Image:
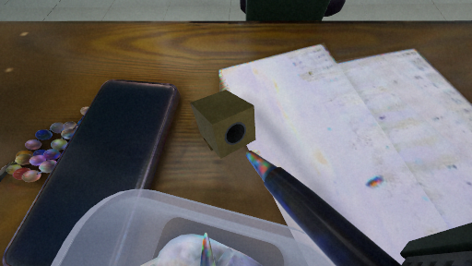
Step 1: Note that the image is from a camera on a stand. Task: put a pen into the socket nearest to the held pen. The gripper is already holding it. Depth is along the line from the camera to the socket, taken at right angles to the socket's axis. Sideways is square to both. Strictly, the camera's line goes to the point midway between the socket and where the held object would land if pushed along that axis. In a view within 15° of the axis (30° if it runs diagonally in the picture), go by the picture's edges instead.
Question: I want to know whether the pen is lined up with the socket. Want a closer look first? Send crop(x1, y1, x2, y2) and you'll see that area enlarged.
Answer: crop(210, 90, 320, 200)
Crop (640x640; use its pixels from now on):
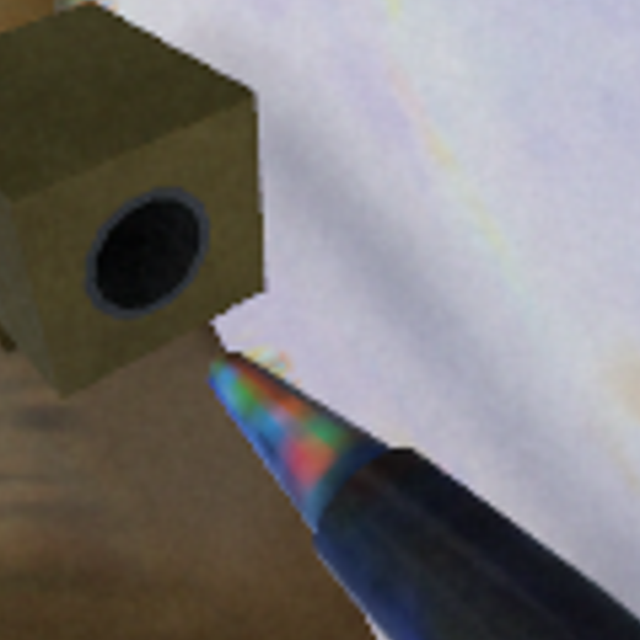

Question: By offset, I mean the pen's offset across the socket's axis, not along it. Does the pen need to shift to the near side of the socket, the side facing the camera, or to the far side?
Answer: near

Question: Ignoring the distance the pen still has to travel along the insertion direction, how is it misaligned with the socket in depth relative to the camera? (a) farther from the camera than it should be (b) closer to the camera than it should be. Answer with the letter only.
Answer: a

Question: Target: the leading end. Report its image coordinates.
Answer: (215, 359)

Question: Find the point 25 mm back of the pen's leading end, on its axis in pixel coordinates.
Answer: (440, 570)

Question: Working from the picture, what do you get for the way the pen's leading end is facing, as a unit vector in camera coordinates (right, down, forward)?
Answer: [-0.54, -0.48, 0.69]

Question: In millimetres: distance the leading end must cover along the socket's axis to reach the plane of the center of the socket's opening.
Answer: 11.2 mm

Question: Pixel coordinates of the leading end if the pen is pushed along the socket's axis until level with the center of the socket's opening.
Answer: (145, 293)

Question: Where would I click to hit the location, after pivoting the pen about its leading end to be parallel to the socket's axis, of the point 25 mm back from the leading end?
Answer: (438, 568)
